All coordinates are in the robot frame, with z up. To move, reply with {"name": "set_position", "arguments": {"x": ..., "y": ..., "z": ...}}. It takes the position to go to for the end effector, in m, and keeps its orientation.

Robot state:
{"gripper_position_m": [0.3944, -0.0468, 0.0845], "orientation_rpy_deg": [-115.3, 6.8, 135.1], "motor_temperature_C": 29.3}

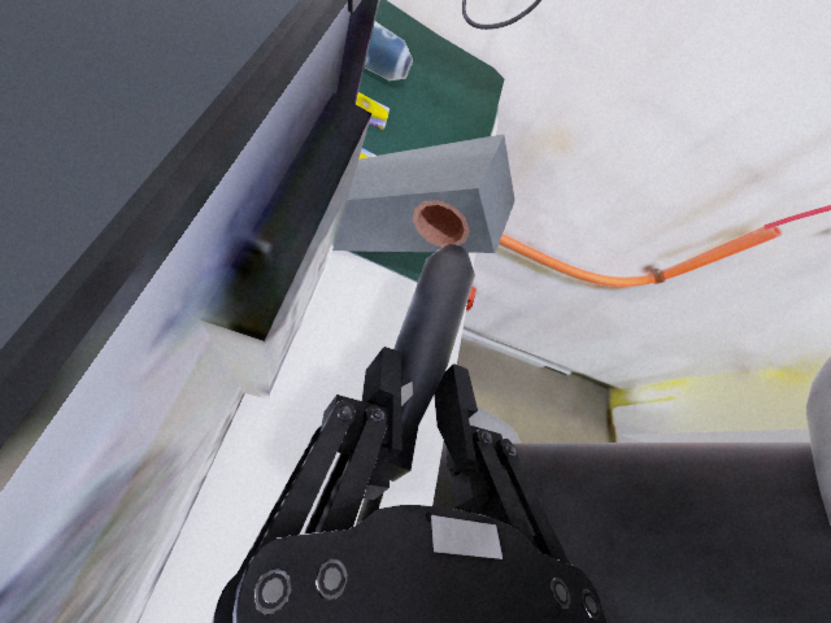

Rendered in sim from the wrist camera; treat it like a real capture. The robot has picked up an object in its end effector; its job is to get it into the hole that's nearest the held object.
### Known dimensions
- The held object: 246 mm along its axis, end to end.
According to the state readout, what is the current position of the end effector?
[0.3944, -0.0468, 0.0845]
